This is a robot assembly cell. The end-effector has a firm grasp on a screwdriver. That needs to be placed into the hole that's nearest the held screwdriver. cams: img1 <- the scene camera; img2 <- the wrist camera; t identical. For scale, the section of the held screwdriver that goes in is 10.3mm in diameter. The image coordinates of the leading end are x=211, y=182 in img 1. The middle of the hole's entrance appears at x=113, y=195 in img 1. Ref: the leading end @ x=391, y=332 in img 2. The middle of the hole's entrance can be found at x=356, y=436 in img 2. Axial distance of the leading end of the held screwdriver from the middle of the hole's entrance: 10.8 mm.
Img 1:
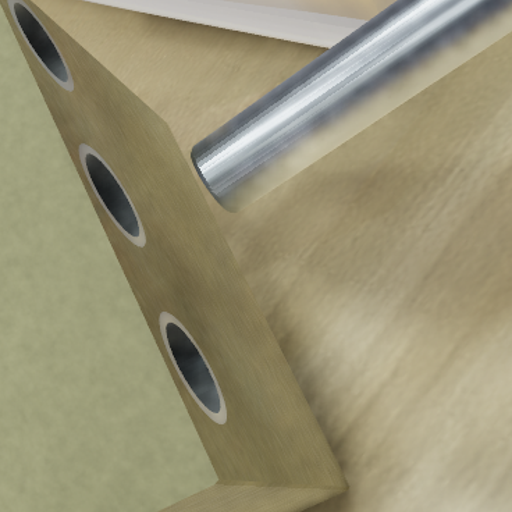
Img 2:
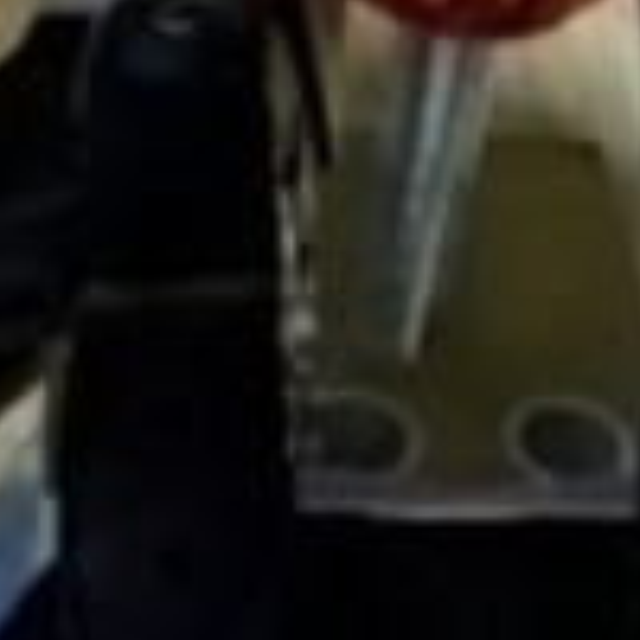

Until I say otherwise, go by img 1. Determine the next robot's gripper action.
Tilt the screwdriver's rear end 3° down in the image and 3° farther from the camera, pivoting on its leading end. Shift the screwdriver 5.3 mm up in the image and 4.2 mm closer to the camera. Then push it straight in.
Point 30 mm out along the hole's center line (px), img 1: x=329, y=57
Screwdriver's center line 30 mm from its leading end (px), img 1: x=431, y=30
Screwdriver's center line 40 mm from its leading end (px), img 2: x=445, y=49
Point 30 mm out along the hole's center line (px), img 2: x=396, y=233
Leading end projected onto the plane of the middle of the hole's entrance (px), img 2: x=377, y=400
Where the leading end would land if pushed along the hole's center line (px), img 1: x=140, y=226
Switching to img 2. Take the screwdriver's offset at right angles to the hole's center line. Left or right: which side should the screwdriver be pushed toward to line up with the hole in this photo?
left
